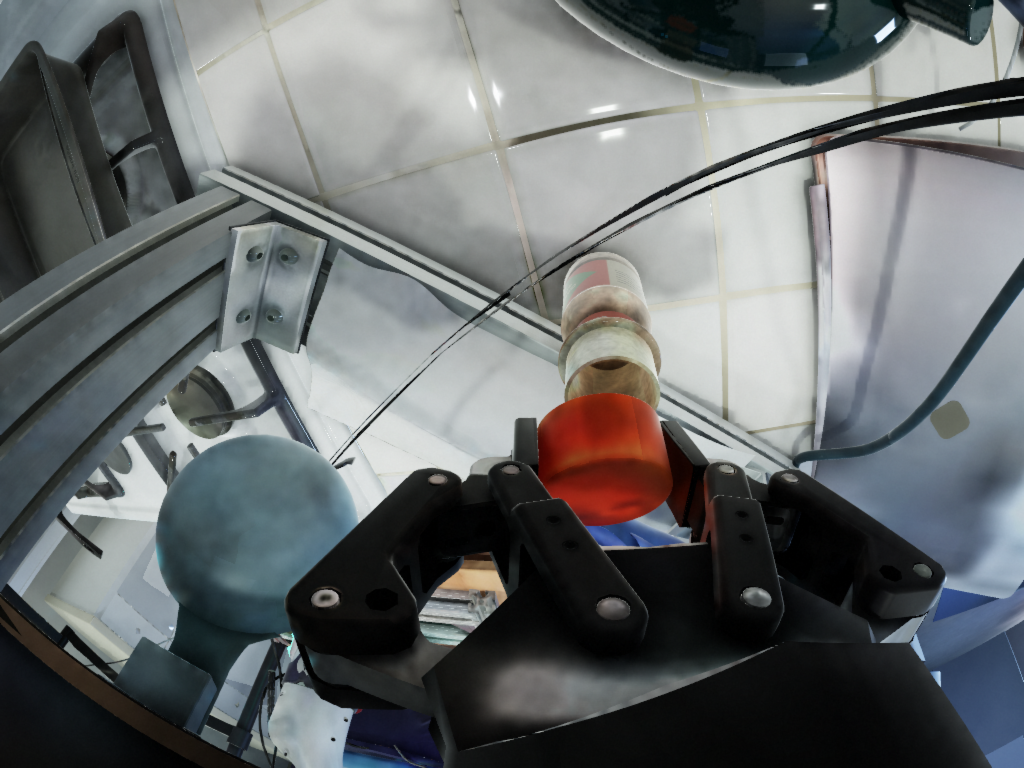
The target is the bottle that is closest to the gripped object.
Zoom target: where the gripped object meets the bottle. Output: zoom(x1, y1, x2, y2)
zoom(510, 290, 800, 580)
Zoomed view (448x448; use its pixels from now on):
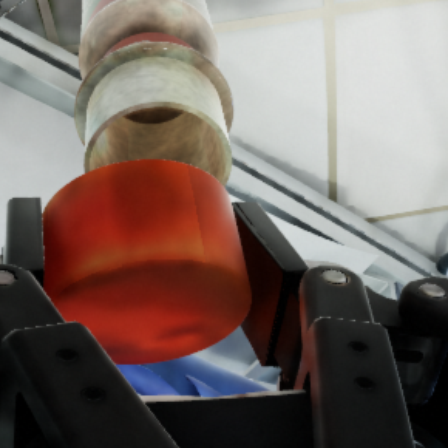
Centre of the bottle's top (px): [158, 165]
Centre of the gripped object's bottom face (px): [136, 222]
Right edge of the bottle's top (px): [232, 161]
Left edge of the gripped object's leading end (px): [40, 233]
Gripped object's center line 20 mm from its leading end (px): [146, 300]
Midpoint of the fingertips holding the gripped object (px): [130, 234]
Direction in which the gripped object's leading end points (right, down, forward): [0.01, -0.73, 0.68]
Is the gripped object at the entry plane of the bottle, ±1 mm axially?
No
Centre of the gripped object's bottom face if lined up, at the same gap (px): [163, 237]
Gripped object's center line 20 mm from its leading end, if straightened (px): [137, 287]
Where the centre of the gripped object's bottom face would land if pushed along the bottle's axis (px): [134, 152]
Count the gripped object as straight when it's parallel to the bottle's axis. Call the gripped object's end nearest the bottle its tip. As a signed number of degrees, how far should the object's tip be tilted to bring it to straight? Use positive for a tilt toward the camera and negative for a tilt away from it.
-13°
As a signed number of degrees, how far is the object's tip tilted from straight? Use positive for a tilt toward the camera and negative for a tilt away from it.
+13°
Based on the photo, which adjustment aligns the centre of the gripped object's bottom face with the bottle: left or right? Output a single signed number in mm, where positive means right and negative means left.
5.9
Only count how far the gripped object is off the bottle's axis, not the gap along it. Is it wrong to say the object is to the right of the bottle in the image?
Yes
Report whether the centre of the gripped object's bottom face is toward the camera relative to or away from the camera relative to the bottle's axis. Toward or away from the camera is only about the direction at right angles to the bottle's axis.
Toward
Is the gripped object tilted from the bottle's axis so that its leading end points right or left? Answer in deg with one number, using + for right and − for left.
-5
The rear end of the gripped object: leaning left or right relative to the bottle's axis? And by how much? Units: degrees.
Right, 5°
